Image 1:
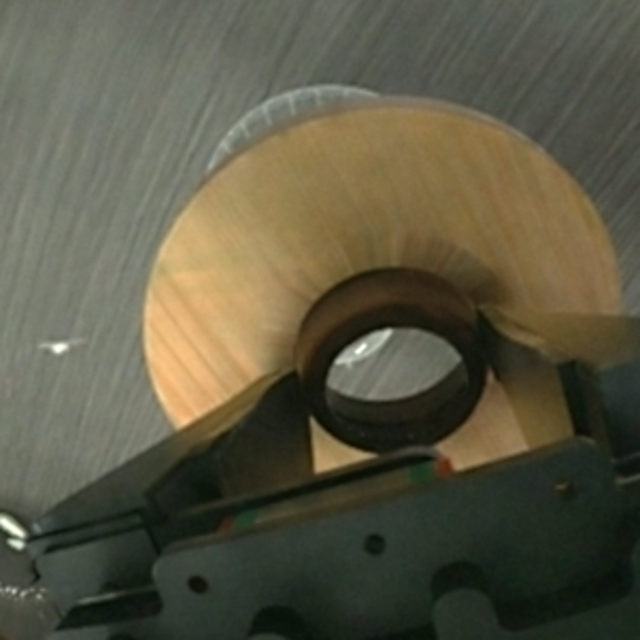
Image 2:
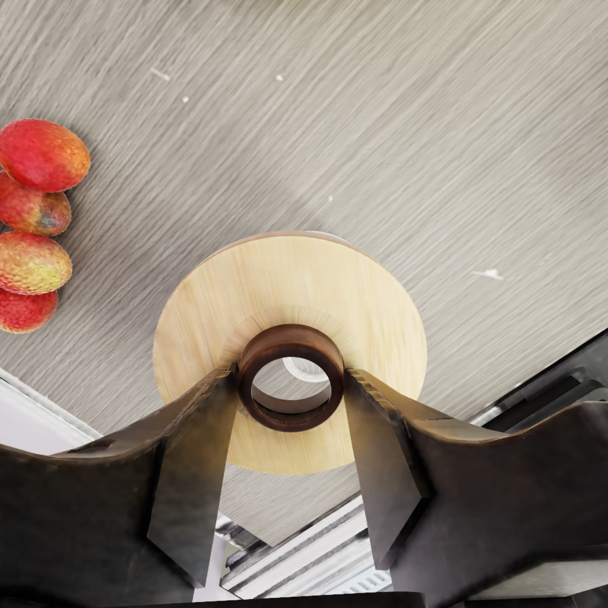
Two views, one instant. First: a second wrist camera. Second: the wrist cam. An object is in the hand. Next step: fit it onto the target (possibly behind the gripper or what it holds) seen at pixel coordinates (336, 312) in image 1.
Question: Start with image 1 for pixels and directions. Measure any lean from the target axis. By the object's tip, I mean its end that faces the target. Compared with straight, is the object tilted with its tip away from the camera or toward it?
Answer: It's tilted with its tip toward the camera.
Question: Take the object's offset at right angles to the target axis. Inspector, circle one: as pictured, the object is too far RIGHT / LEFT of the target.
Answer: Right
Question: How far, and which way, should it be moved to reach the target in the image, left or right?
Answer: 12.2 mm left
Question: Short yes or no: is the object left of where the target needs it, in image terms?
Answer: No
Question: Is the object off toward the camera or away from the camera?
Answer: away from the camera
